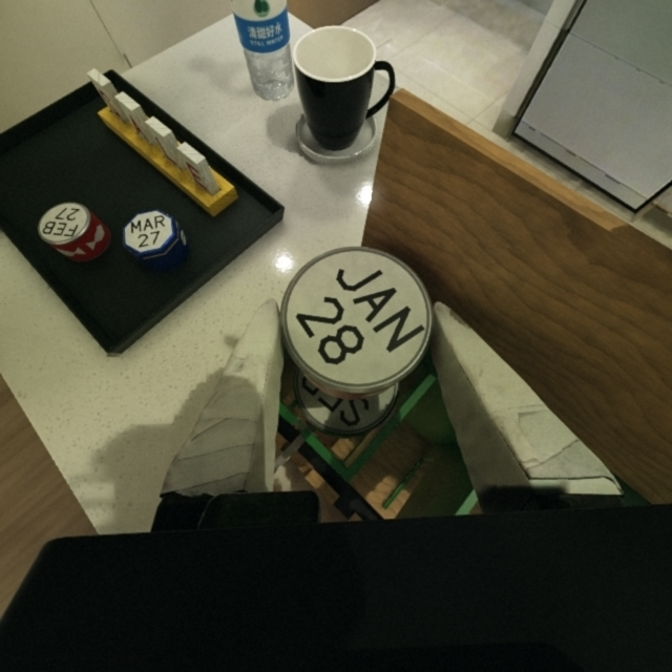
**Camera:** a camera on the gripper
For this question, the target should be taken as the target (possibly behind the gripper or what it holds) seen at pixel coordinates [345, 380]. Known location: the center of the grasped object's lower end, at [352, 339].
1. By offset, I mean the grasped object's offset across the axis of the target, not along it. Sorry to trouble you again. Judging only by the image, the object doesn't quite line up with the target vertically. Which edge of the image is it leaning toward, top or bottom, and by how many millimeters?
Top, 14.2 mm
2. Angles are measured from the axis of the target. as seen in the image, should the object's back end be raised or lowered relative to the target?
it should be raised.
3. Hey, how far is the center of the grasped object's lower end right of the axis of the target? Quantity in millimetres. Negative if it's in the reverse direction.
3.0
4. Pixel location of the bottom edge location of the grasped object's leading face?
[353, 400]
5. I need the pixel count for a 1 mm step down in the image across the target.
2.0
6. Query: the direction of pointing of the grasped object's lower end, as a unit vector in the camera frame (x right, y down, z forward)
[0.01, 0.26, 0.97]
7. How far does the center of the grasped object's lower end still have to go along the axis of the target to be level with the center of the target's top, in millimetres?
Unclear from nearly end-on: probably 12 to 30 mm. A side view would help.
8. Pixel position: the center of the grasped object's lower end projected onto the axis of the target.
[346, 370]
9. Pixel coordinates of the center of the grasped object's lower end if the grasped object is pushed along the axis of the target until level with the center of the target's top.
[351, 353]
